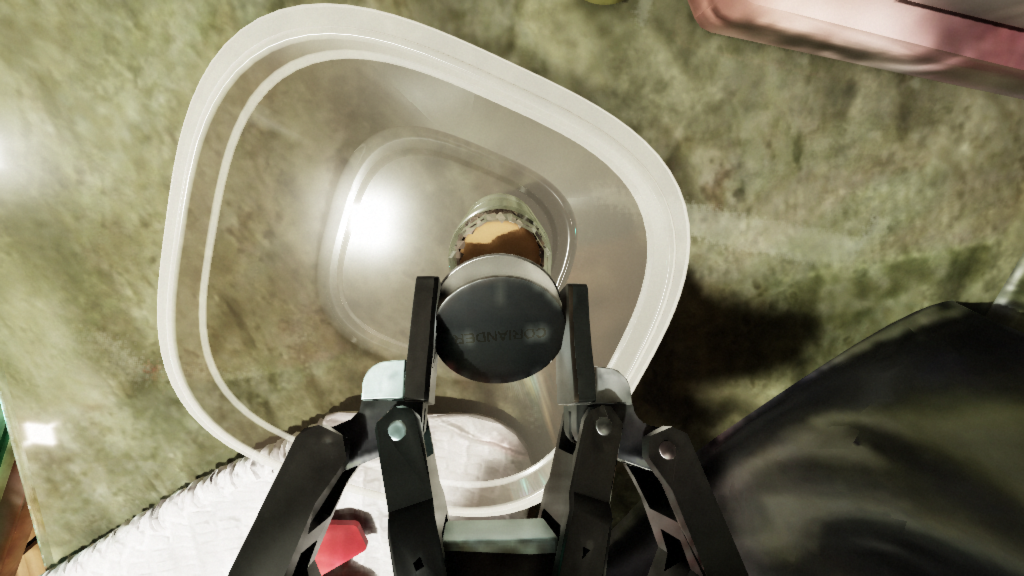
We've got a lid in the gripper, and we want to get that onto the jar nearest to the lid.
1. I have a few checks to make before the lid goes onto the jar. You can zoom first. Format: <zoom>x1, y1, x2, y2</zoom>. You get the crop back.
<zoom>370, 170, 610, 410</zoom>
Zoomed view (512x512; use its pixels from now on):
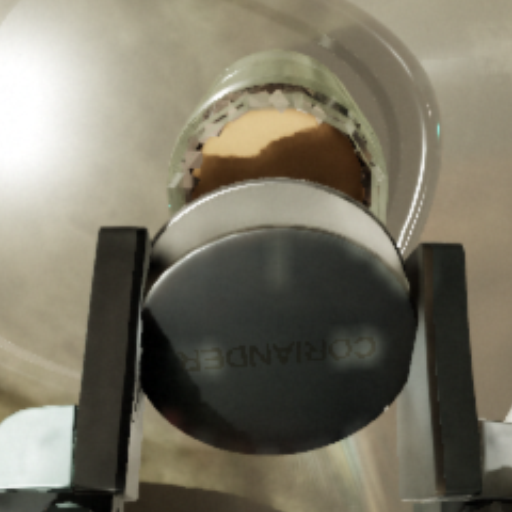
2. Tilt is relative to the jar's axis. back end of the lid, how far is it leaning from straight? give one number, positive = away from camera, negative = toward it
+12°
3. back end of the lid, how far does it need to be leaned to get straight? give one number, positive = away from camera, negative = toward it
-12°
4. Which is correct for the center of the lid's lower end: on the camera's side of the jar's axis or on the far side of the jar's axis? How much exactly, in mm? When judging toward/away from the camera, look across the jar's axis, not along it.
Far side, 12.9 mm
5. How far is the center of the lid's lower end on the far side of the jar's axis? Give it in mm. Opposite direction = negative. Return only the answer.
12.9
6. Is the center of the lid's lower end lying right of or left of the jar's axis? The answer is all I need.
Left
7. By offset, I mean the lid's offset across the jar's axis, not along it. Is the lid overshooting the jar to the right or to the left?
left
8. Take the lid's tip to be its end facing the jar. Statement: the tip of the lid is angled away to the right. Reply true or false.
false
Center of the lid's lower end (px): (272, 298)
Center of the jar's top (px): (278, 210)
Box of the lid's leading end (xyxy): [135, 175, 406, 402]
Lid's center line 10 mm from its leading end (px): (275, 334)
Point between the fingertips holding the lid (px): (275, 244)
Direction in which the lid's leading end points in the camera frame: [-0.08, -0.51, 0.86]
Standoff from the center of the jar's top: 7.9 mm
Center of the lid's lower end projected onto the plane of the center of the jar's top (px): (272, 282)
